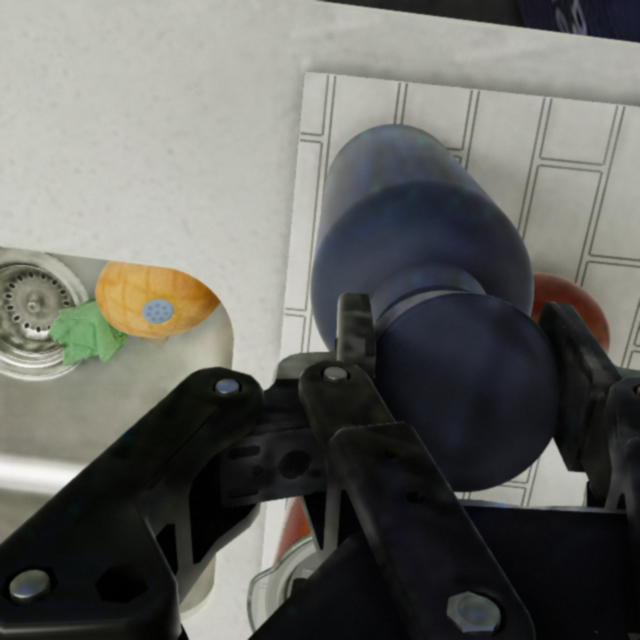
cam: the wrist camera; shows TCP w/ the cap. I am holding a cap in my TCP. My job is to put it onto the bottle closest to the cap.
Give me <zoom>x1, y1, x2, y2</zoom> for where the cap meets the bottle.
<zoom>330, 240, 630, 540</zoom>
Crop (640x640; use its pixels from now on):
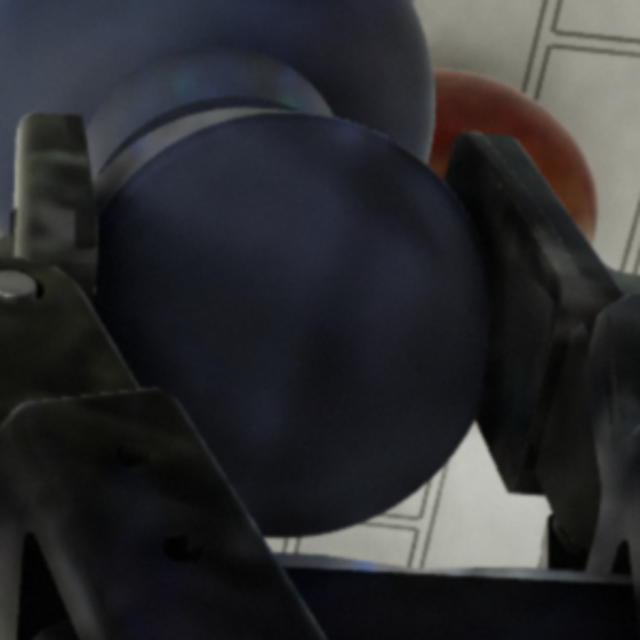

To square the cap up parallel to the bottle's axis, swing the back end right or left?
Left

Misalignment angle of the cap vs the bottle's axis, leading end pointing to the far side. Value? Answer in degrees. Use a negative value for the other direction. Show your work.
Leading end at (239, 291)
20 mm back along its center line: (271, 317)
If it were straight, that would be at (263, 375)
The difference has a component of 49.4 px to the near side
At about 8.64 px/mm, that's 49.4 / 8.64 = 5.7 mm
Its back end leans asin(5.7 / 20) = 17° that way, so its leading end points to the far side
So: +17

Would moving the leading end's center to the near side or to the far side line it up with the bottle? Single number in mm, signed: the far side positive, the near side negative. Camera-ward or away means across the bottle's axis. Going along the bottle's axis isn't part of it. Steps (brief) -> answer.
Leading end at (239, 291), bottle at (228, 235)
Gap along the axis ≈ 15.4 mm
Pushed straight on, it lands at (224, 237)
Its miss has a component of 1.3 px to the far side
Scale that way ≈ 7.34 px/mm
Offset = 1.3 / 7.34 = 0.2 mm
So: -0.2

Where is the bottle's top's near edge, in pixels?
(190, 101)

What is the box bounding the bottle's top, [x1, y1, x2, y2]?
[83, 97, 376, 364]

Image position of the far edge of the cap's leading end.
(295, 463)

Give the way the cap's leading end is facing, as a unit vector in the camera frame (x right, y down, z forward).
[0.01, -0.06, 1.00]

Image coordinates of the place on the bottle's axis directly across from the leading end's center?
(243, 288)
